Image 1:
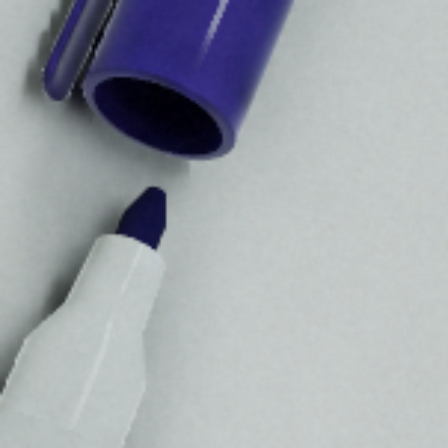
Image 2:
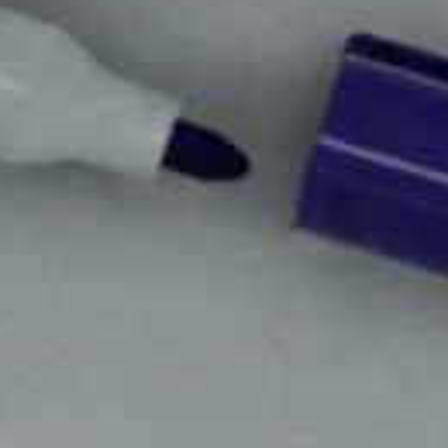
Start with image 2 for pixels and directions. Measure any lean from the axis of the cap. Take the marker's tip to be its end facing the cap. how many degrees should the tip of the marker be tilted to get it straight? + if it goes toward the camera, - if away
+5°
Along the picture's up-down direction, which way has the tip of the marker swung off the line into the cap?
Downward
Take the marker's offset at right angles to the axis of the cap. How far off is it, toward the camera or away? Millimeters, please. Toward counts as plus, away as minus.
-2.2 mm
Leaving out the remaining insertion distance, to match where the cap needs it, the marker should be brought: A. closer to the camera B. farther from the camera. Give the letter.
A
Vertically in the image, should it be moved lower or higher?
Higher
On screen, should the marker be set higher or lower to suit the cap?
higher
